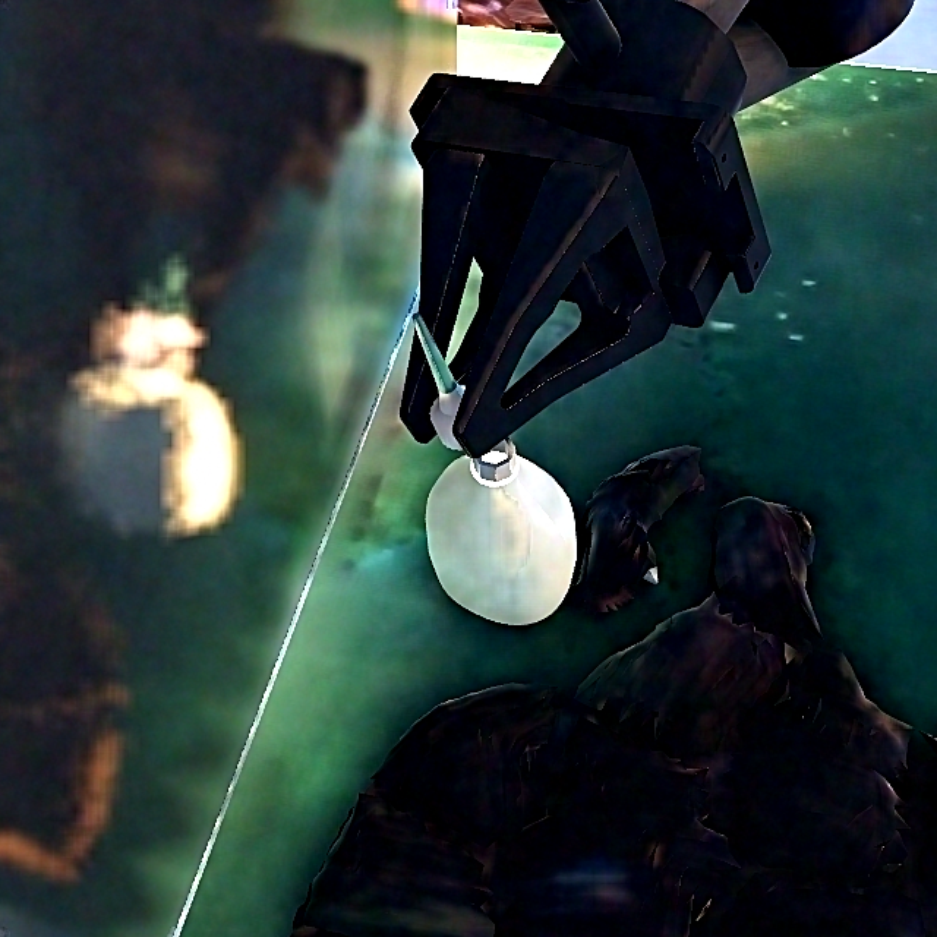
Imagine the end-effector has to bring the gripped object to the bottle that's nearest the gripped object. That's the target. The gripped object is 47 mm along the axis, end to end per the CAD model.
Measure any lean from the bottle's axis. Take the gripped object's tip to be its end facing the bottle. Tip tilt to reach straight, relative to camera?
7° away from the camera.
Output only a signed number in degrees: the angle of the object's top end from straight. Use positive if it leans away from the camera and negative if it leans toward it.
7
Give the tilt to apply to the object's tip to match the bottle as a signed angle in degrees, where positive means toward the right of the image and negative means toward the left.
-12°
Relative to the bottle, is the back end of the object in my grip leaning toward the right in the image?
No
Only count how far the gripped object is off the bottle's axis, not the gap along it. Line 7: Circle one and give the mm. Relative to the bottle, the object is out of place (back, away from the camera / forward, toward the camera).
Back, away from the camera, 5.1 mm
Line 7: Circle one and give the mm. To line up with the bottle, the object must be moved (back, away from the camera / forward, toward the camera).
Forward, toward the camera, 5.1 mm
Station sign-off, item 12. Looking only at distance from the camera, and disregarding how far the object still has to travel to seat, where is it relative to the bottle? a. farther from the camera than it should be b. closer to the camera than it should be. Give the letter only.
a
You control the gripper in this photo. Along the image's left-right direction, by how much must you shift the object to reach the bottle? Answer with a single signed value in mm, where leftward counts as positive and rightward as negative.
-7.0 mm
